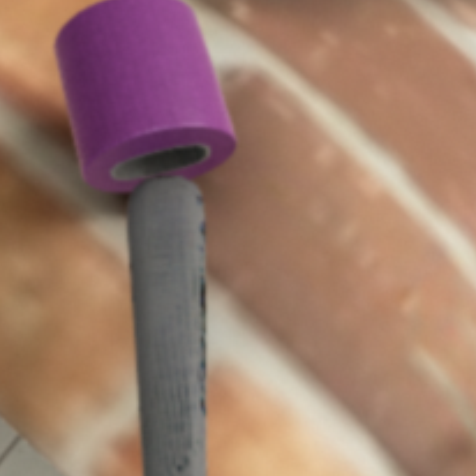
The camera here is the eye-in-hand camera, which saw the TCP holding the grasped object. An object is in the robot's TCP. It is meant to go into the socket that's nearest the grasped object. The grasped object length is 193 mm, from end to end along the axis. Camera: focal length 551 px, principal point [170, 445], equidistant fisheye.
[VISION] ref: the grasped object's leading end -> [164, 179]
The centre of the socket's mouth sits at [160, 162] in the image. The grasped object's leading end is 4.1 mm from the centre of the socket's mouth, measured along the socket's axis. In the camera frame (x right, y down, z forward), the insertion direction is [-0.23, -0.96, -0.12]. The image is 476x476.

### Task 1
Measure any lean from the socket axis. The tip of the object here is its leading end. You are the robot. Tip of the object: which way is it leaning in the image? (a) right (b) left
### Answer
a
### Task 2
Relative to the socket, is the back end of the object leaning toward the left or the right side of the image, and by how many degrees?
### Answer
Toward the left side, 11 degrees
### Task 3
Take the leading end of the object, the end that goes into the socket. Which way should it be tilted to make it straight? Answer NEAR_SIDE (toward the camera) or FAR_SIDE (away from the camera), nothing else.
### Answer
NEAR_SIDE
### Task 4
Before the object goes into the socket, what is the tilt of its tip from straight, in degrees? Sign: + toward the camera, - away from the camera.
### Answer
-8°
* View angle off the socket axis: 68°
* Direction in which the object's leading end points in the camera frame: [-0.03, -1.00, 0.00]
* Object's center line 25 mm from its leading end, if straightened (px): [194, 297]
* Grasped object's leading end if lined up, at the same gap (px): [165, 180]
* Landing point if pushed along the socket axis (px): [160, 162]
